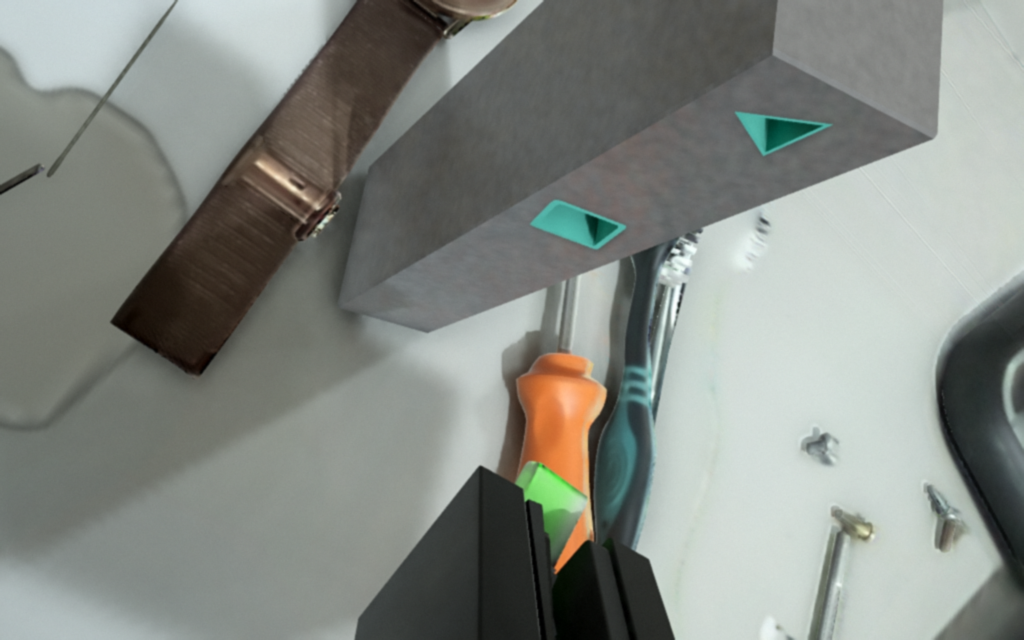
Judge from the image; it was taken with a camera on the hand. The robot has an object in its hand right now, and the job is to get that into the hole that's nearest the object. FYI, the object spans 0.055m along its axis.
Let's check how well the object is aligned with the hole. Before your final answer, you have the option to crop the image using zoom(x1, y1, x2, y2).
zoom(390, 50, 850, 510)
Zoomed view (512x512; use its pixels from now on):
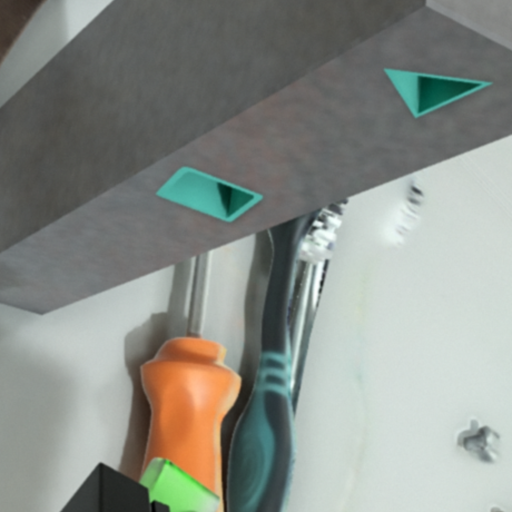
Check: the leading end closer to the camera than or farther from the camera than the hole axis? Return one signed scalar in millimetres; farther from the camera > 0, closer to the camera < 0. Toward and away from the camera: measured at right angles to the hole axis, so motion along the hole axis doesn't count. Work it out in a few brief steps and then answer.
Leading end at (188, 473), hole at (208, 195)
Gap along the axis ≈ 36.1 mm
Pushed straight in, it lands at (229, 200)
Its miss has a component of 1.8 px farther from the camera
Scale that way ≈ 2.84 px/mm
Offset = 1.8 / 2.84 = 0.6 mm
Answer: 0.6
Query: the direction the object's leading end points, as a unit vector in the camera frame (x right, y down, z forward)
[0.48, -0.84, 0.26]
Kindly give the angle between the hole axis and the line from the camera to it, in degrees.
68°
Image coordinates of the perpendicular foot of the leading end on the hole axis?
(165, 469)
